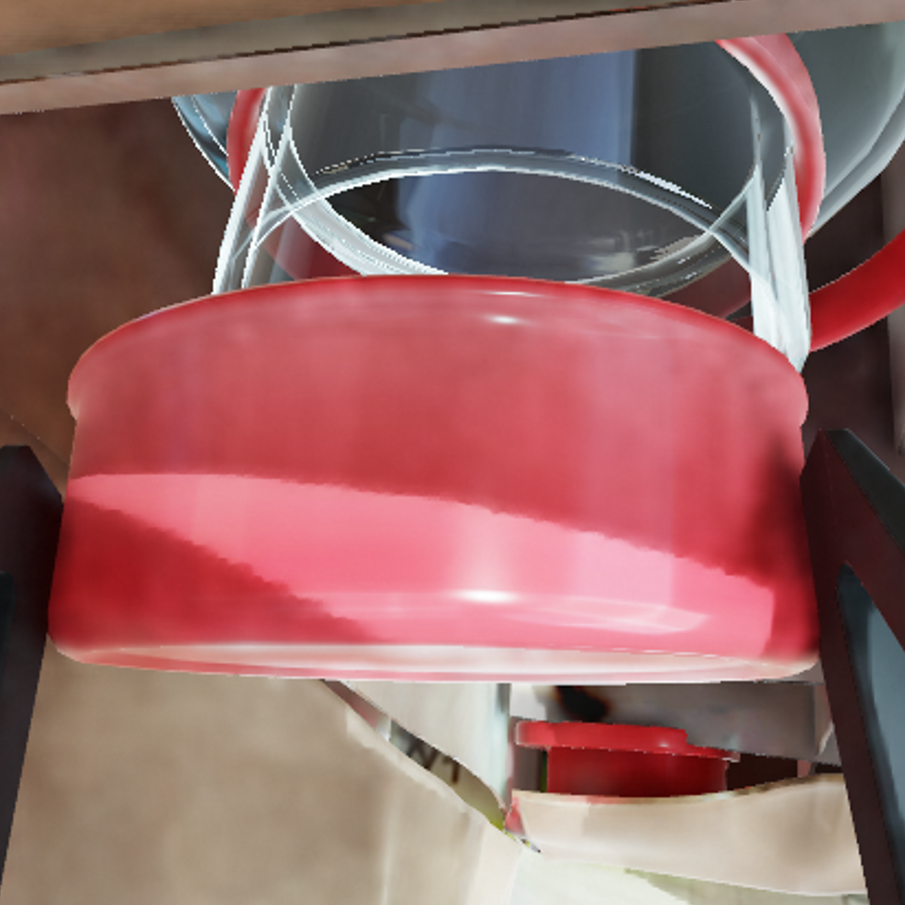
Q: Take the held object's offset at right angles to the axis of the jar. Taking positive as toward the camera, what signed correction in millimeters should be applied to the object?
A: -3.7 mm
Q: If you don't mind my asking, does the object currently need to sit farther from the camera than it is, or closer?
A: farther
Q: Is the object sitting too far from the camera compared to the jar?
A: No
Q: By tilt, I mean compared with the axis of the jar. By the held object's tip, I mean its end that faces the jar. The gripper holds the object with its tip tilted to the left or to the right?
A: The tip is tilted to the left.
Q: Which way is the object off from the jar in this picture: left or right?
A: left
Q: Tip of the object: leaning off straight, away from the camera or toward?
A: Toward
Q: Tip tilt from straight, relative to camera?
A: 11° toward the camera.
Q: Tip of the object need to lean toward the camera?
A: No
